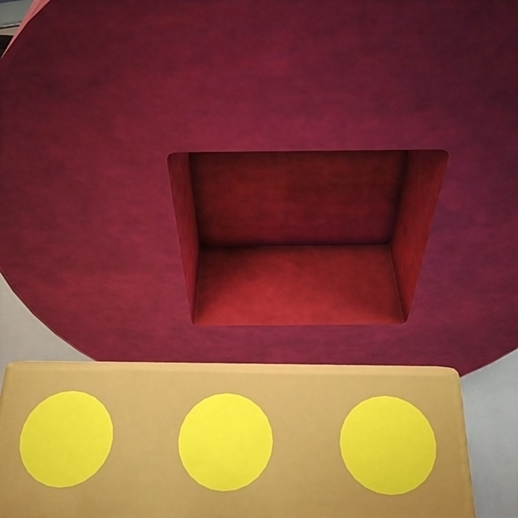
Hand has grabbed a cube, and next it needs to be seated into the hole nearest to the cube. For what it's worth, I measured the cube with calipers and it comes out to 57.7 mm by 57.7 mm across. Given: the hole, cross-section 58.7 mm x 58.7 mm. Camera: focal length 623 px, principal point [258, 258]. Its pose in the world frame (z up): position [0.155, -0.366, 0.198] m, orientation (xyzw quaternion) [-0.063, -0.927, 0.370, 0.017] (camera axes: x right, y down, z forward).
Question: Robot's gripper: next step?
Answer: Tilt the cube's tail end 19.6 degrees toward the viewer, pivoting on its leading end. Shift the cube 12.6 mm to the right and 15.4 mm away from the viewer. Then guide it straight in.
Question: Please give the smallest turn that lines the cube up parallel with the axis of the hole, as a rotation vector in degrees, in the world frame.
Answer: [19, -3, 2]
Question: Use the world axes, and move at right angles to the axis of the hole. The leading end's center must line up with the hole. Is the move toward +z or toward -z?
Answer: -z
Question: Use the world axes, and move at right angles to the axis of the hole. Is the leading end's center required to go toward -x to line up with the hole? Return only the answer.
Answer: yes
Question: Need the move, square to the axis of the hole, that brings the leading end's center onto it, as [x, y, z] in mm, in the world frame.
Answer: [-12.8, 1.7, -15.2]
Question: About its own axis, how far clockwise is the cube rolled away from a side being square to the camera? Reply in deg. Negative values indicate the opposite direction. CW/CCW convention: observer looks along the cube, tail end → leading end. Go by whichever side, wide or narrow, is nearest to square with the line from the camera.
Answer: -3.7
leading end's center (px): [242, 404]
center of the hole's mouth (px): [302, 250]
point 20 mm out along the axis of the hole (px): [307, 316]
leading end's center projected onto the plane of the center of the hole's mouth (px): [247, 203]
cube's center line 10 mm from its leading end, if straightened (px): [241, 460]
